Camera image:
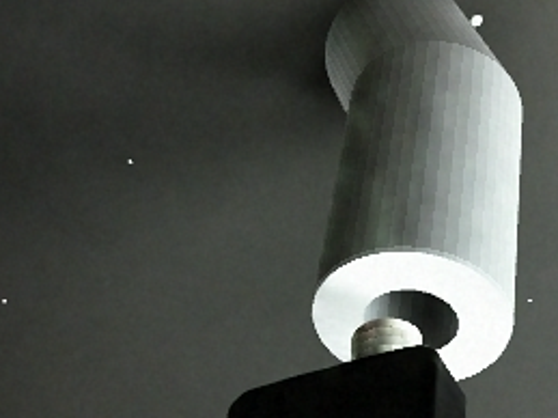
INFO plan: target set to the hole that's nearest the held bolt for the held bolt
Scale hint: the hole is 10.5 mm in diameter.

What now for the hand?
Tilt the held bolt's rear end 6° left and 2° away from the camera, pivoting on its leading end. Shift the held bolt 2.3 mm right and 2.0 mm away from the camera. Then slide it straight in.
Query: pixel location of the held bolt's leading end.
(386, 342)
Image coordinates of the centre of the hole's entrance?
(411, 322)
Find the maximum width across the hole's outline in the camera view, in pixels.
97 px
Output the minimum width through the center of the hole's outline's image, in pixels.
64 px
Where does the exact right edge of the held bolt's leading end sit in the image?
(422, 344)
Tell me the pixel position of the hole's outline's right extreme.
(459, 328)
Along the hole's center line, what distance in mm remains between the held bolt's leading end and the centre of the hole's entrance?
5.0 mm
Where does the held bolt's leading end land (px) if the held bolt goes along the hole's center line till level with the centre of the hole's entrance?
(391, 307)
